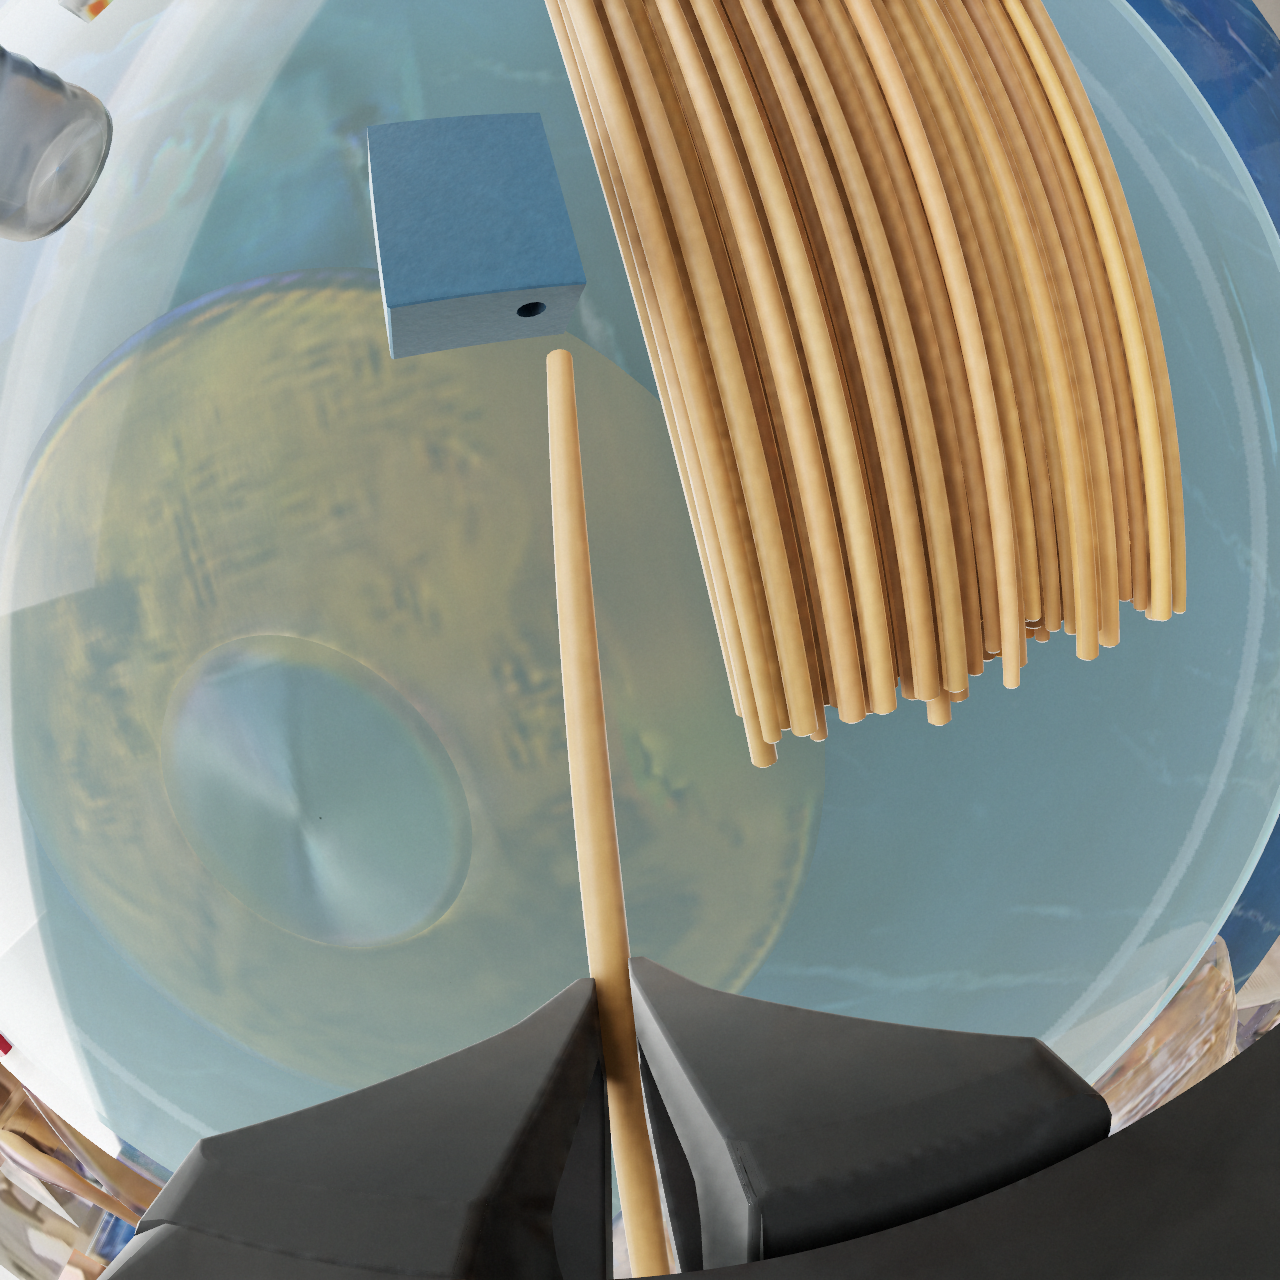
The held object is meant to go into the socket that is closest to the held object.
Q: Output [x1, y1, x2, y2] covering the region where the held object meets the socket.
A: [400, 200, 640, 440]
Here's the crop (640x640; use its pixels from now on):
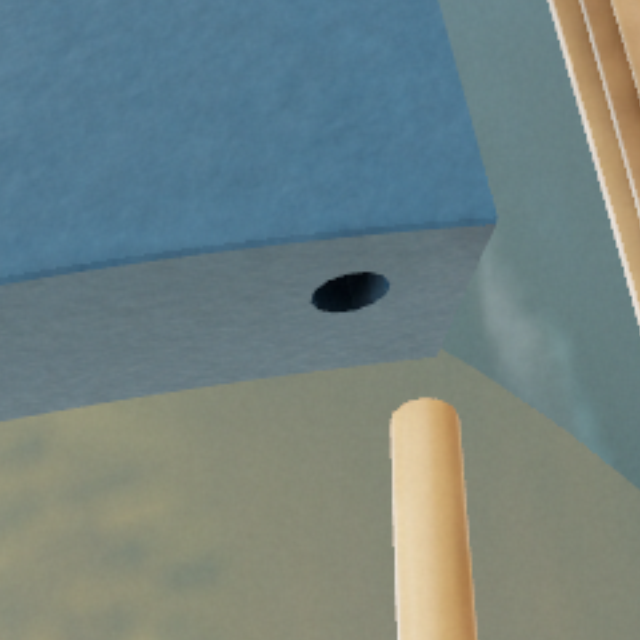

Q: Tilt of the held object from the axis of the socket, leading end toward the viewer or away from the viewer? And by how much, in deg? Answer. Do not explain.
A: 17 deg away

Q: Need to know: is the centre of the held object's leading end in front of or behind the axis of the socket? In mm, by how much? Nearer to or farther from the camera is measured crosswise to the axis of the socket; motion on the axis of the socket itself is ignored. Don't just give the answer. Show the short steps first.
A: Leading end at (424,413), socket at (350,292)
Gap along the axis ≈ 14.7 mm
Pushed straight in, it lands at (385,254)
Its miss has a component of 28.4 px toward the viewer
Scale that way ≈ 5.8 px/mm
Offset = 28.4 / 5.8 = 4.9 mm
Answer: 4.9 mm in front

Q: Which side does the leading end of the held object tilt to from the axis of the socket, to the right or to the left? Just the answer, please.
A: right
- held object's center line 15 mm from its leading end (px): (433,568)
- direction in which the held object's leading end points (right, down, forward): [-0.10, -0.96, 0.26]
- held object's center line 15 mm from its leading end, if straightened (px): (467,589)
